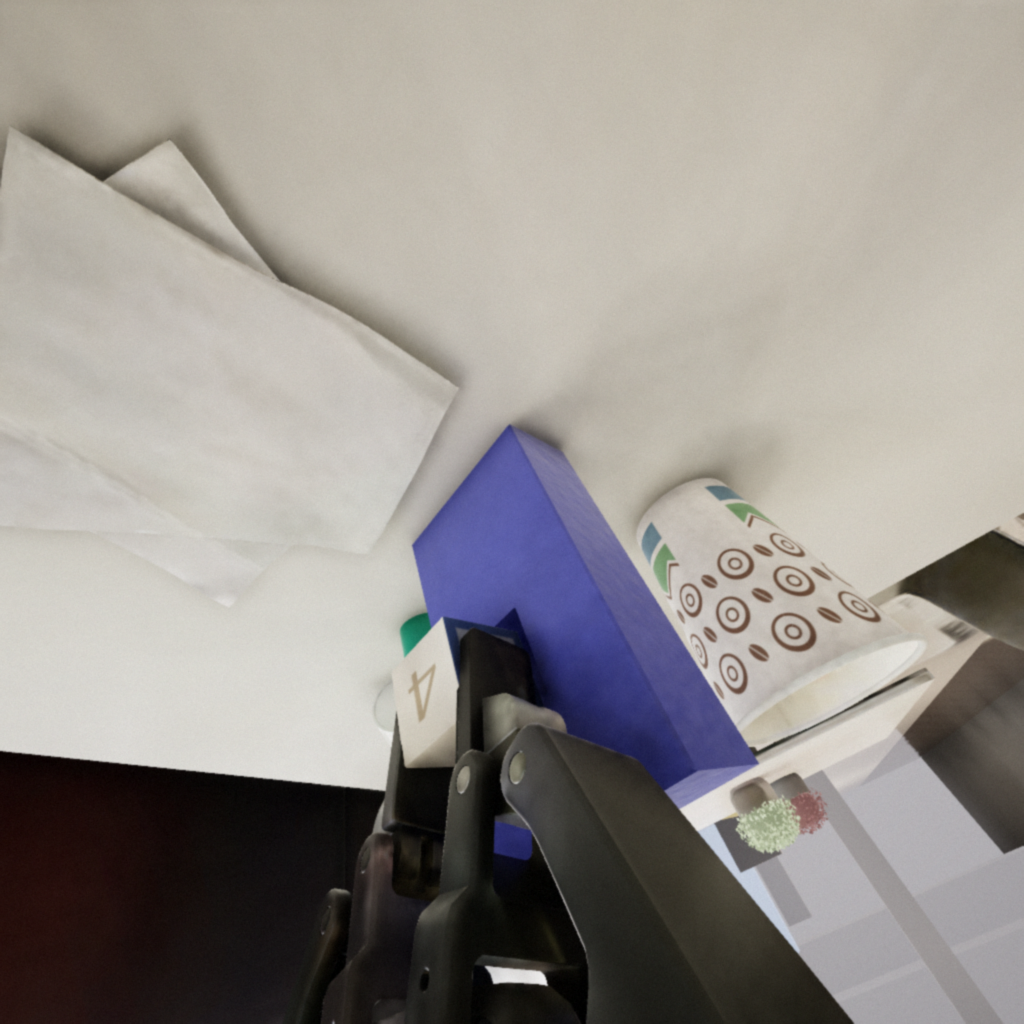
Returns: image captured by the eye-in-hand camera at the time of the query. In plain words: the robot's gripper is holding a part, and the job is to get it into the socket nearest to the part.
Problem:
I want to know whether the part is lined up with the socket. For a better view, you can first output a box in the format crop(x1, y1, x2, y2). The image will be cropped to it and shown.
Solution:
crop(300, 490, 650, 840)
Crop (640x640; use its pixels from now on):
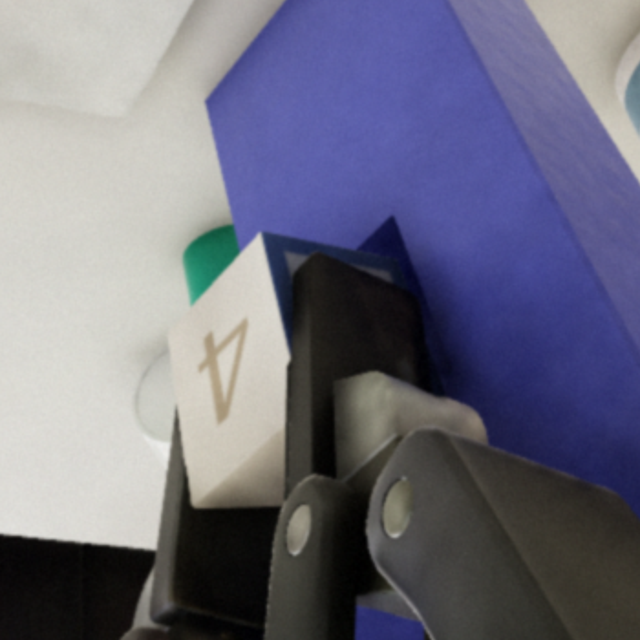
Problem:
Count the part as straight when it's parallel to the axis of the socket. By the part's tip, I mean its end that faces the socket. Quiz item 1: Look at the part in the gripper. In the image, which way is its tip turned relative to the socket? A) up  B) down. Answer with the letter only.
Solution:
B
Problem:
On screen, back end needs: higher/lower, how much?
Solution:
Lower, 2°
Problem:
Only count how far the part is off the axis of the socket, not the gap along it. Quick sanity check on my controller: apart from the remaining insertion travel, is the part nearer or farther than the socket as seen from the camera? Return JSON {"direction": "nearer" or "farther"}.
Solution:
{"direction": "nearer"}
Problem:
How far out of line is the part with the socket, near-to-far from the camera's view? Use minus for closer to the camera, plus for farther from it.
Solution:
-3 mm
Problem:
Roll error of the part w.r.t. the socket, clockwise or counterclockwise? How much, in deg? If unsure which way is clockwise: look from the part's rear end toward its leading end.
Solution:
counterclockwise, 1°
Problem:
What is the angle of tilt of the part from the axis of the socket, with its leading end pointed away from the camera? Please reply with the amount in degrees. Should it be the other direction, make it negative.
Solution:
-1
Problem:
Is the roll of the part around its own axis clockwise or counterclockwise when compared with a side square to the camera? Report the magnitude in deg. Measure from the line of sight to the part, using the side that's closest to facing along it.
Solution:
counterclockwise, 33°
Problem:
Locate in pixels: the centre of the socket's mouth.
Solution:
x=367, y=335
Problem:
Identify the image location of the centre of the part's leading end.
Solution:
x=371, y=378
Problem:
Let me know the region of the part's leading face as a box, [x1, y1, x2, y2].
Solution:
[303, 257, 456, 507]
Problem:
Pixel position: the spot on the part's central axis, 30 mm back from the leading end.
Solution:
x=226, y=365
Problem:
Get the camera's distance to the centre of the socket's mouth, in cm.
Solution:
16.9 cm
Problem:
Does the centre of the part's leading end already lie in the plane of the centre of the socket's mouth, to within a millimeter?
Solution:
yes
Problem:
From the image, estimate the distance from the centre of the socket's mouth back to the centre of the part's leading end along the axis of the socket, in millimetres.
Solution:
1 mm
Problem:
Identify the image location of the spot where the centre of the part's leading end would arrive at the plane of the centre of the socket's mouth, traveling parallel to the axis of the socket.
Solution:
x=375, y=379
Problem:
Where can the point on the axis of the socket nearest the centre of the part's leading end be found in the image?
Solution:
x=363, y=335
